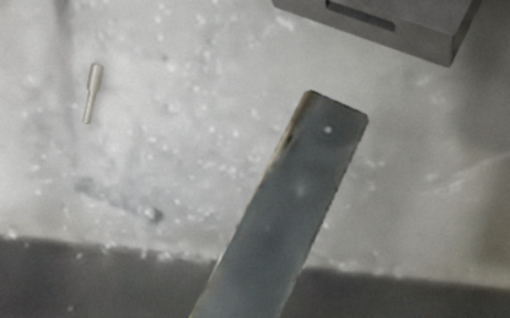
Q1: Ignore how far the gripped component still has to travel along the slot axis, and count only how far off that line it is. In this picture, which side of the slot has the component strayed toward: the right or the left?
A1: It has strayed toward the right.
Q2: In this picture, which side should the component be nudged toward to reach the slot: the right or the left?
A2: It should be nudged toward the left.
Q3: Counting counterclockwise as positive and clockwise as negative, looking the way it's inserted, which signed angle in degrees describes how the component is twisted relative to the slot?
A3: -7°
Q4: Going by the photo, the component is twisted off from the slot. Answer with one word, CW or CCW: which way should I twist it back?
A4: CCW
